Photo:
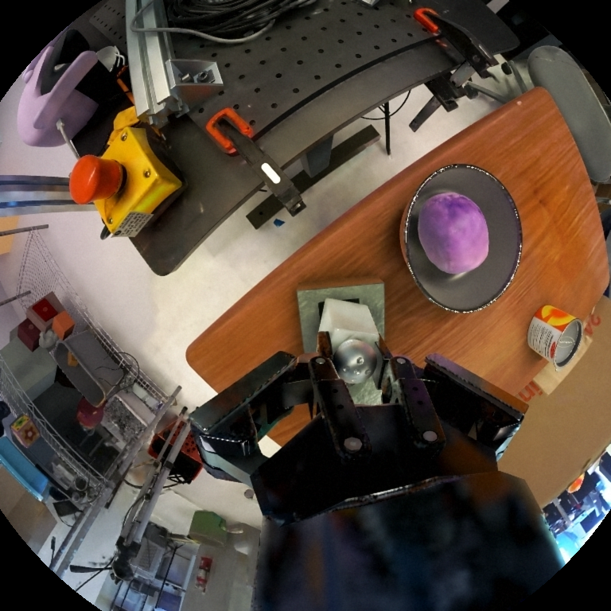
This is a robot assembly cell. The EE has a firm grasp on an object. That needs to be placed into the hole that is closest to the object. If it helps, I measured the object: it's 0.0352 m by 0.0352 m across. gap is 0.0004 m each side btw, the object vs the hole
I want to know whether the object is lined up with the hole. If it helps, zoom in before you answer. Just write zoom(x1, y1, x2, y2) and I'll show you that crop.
zoom(280, 270, 420, 410)
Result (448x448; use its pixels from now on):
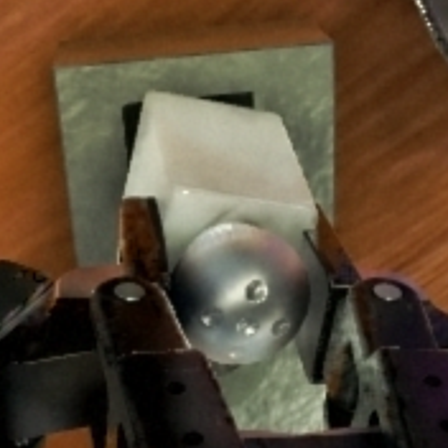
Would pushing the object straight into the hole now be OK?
Not yet. Twist the object 16 degrees counterclockwise, as seen from its tail end. Then slide it straight in.
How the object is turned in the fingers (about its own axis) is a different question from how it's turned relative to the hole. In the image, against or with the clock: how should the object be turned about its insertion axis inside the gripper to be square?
against the clock
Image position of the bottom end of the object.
(199,165)
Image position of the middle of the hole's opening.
(197,164)
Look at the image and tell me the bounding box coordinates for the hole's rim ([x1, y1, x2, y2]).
[120, 90, 267, 233]
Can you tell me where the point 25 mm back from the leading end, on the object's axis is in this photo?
(211,203)
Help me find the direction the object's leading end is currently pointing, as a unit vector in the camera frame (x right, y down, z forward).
[0.03, -0.28, 0.96]
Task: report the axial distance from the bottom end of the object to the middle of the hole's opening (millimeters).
0.7
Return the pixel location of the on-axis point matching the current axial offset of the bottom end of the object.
(197,165)
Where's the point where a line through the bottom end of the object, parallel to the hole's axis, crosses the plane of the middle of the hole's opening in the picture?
(199,164)
